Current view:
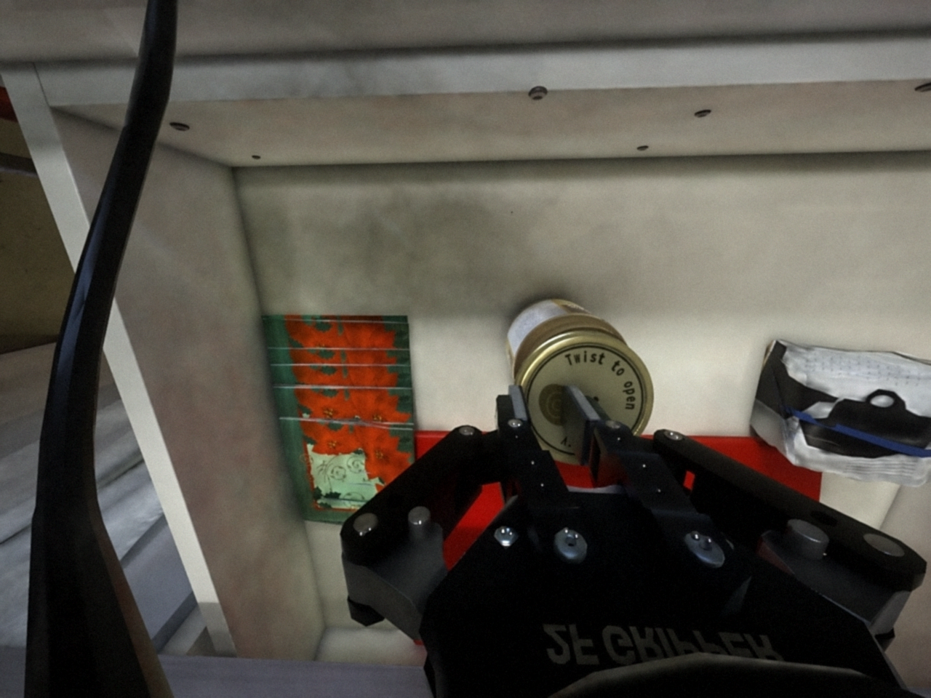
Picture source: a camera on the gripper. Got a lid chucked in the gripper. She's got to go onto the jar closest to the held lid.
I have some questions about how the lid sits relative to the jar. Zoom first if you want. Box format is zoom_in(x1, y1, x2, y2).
zoom_in(450, 270, 700, 520)
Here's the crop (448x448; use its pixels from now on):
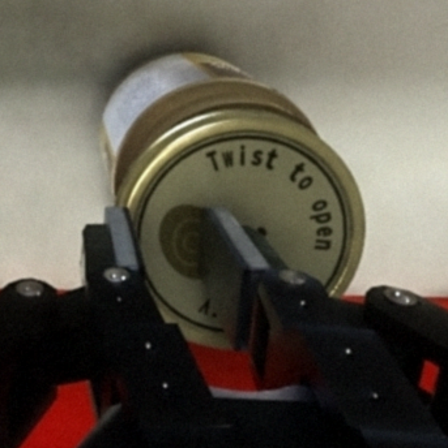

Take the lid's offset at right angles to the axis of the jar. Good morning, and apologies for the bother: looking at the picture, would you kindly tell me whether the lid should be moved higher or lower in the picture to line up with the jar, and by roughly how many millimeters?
Higher, by 3.0 mm

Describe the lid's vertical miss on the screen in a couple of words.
Too far down

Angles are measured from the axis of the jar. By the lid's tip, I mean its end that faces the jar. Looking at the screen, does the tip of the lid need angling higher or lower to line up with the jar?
Higher

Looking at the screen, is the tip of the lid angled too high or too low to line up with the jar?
Too low
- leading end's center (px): (231, 228)
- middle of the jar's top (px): (232, 201)
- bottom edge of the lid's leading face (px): (224, 339)
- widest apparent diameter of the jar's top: 211 px
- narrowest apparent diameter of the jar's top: 184 px
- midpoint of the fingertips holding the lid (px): (161, 239)
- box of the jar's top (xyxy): [128, 102, 338, 290]
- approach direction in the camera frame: [0.04, -0.30, 0.95]
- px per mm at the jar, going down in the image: 2.9
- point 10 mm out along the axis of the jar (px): (242, 214)
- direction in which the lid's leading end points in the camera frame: [0.03, -0.17, 0.99]
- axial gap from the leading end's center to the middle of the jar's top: 13.5 mm
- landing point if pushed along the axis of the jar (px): (219, 209)
